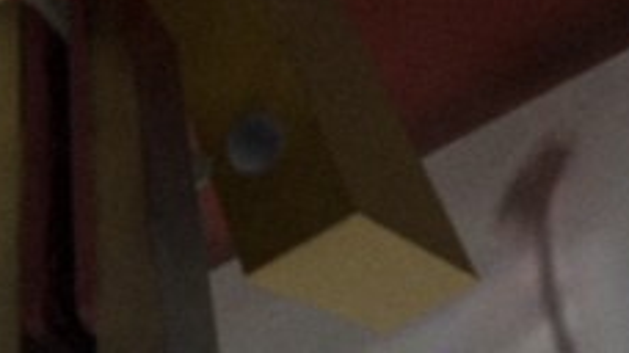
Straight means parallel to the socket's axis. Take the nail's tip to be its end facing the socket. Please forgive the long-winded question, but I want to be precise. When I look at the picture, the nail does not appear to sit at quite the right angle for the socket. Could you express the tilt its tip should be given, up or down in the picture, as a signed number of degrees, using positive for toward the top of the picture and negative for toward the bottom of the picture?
+11°
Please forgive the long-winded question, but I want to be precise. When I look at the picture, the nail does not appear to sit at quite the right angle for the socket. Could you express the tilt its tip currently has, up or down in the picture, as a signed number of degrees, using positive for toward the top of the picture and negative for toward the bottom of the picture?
-11°
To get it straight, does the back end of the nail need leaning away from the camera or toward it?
Away from the camera
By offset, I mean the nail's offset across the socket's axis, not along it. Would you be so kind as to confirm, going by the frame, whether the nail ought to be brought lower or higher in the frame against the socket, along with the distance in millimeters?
Higher, 8 mm
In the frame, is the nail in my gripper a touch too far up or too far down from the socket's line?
down
